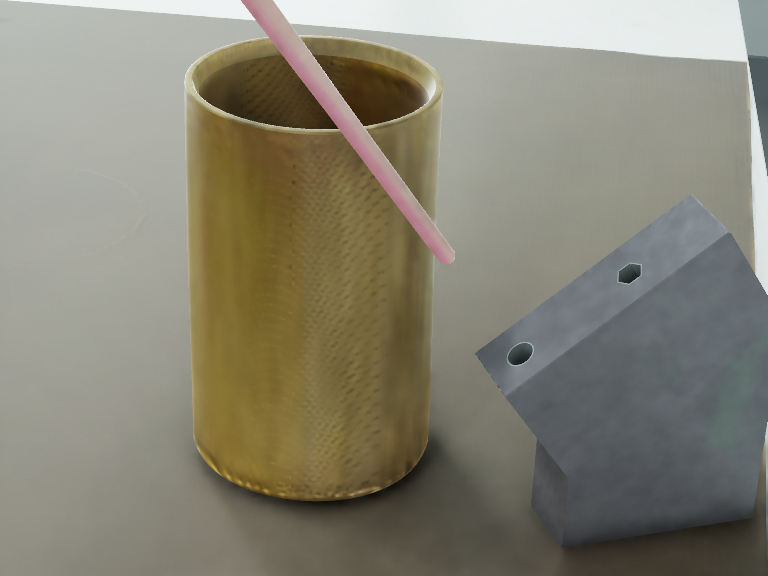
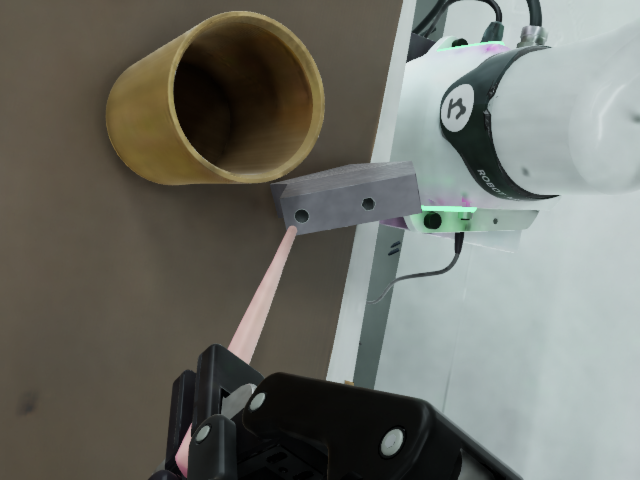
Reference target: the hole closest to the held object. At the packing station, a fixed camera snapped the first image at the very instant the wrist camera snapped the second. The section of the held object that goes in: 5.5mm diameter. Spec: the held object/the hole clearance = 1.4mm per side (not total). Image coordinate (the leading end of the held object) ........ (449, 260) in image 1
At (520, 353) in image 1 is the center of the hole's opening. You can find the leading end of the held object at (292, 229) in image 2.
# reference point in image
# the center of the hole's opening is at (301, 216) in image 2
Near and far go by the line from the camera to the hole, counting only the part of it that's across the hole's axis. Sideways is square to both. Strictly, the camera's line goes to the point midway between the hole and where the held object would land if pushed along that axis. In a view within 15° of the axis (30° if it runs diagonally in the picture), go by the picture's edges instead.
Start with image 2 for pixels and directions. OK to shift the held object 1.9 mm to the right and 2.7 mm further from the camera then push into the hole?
Yes. It's already straight, so go ahead.
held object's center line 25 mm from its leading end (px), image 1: (406, 202)
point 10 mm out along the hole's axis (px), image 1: (505, 333)
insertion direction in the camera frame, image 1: [0.50, 0.62, 0.61]
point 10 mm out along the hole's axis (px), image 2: (300, 220)
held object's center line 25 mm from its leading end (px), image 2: (287, 242)
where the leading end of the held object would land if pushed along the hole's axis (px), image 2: (300, 210)
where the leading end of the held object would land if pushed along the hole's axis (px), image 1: (515, 348)
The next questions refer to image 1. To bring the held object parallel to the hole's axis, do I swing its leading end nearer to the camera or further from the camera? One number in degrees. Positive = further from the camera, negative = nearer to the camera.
+1
